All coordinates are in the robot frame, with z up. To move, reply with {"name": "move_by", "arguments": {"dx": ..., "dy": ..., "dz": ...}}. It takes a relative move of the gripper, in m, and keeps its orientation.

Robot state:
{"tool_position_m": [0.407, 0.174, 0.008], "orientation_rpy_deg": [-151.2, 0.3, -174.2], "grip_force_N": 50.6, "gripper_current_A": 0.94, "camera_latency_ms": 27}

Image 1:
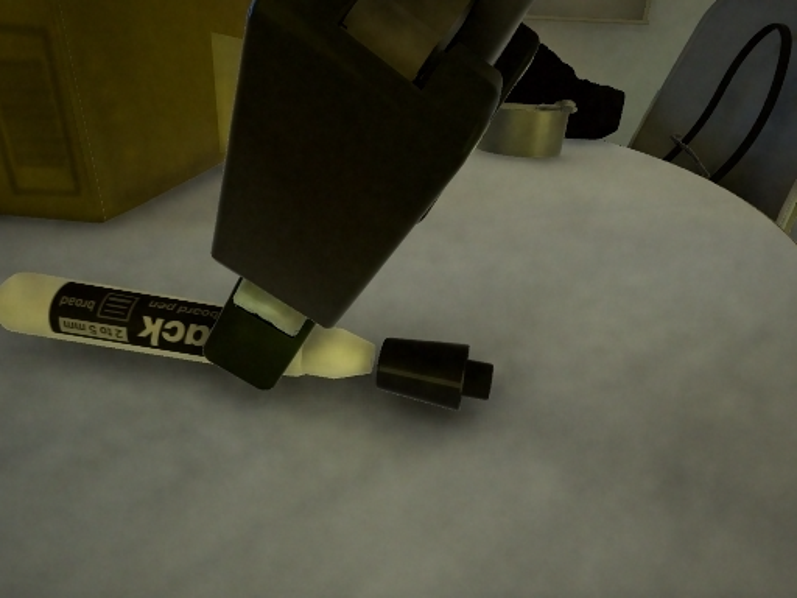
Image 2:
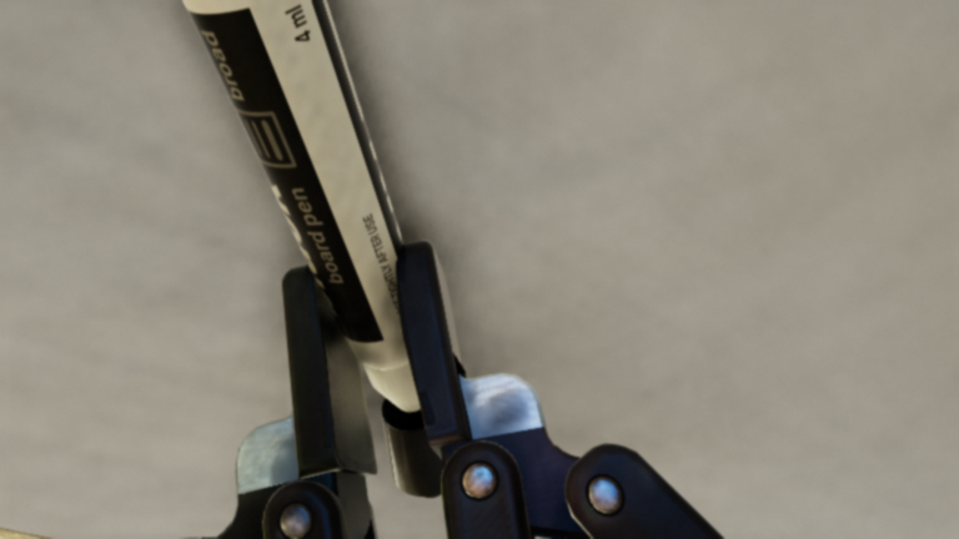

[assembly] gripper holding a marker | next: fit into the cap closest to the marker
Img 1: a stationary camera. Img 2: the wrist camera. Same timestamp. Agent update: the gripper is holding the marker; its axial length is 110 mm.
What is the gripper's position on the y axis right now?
0.174 m
